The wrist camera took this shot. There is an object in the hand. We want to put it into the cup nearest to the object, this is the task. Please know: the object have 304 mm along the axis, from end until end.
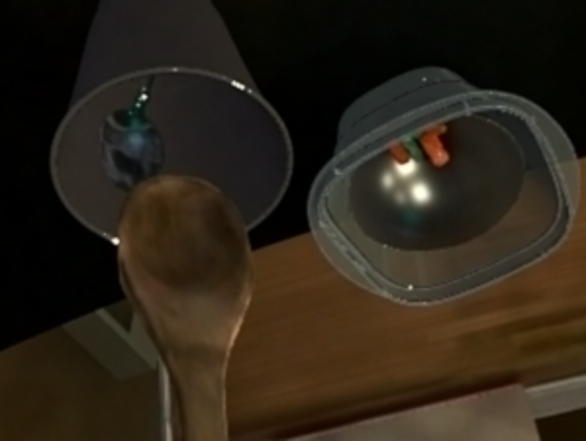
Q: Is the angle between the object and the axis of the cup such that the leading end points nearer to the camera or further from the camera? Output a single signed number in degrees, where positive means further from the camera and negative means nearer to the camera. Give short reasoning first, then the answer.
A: If it were straight, the object would be seen about 39° from end-on
It's seen about 37° from end-on
Its tail end leans 39 - 37 = 2° nearer to the camera, so its leading end points further from the camera
Answer: +2

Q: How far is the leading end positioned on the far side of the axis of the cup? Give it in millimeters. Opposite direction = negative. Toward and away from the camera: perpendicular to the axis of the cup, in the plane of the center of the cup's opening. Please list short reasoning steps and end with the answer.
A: Leading end at (176, 180), cup at (172, 170)
Gap along the axis ≈ 12.3 mm
Pushed straight in, it lands at (174, 162)
Its miss has a component of 8.4 px nearer to the camera
Scale that way ≈ 1.89 px/mm
Offset = 8.4 / 1.89 = 4.4 mm
Answer: -4.4

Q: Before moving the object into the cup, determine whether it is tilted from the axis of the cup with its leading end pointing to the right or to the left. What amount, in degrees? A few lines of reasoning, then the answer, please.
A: Leading end at (176, 180)
50 mm back along its center line: (186, 267)
If it were straight, that would be at (185, 271)
The difference has a component of 2.2 px to the right
At about 2.95 px/mm, that's 2.2 / 2.95 = 0.7 mm
Its tail end leans asin(0.7 / 50) = 1° that way, so its leading end points to the left
Answer: 1 degree left

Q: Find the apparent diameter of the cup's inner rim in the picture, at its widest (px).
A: 234

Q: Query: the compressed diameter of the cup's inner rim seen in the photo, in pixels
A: 175

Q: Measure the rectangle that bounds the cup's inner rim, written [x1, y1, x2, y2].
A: [54, 74, 288, 250]

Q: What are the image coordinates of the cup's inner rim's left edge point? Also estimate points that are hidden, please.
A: (56, 182)

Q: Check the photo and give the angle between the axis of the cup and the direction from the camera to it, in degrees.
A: 38

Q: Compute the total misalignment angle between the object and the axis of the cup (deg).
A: 2
